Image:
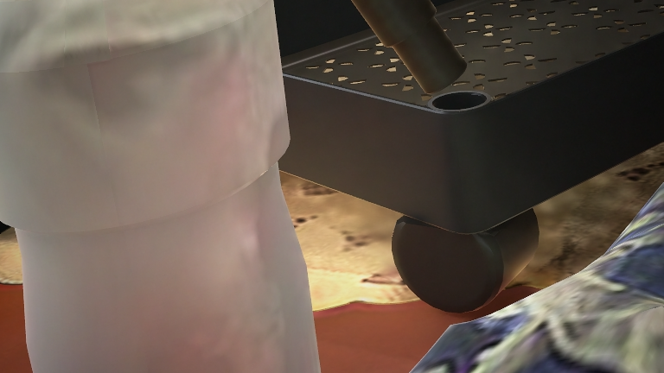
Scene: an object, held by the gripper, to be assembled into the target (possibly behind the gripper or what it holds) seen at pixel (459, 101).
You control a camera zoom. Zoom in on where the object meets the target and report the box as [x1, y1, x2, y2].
[370, 0, 510, 140]
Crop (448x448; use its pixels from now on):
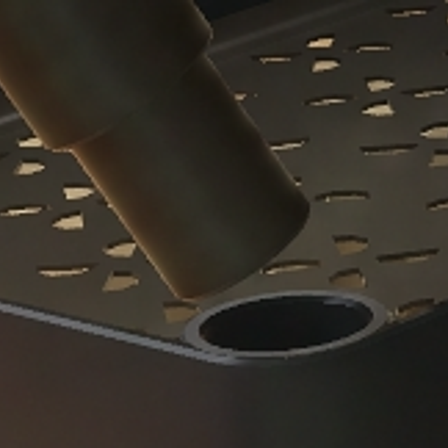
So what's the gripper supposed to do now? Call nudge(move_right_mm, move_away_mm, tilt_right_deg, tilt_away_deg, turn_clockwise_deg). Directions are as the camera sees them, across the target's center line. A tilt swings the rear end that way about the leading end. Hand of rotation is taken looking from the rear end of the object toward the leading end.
nudge(2.7, -0.3, 29, 0, 0)
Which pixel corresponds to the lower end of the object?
(246, 254)
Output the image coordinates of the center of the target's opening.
(285, 323)
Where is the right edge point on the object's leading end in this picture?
(314, 210)
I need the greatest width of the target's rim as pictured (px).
166
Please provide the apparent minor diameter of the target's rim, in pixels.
52
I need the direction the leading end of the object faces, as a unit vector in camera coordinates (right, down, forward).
[0.59, 0.76, 0.27]
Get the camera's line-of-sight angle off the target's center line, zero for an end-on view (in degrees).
72
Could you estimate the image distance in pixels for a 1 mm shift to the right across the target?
11.9
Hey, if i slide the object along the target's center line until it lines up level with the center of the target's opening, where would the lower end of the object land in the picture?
(253, 325)
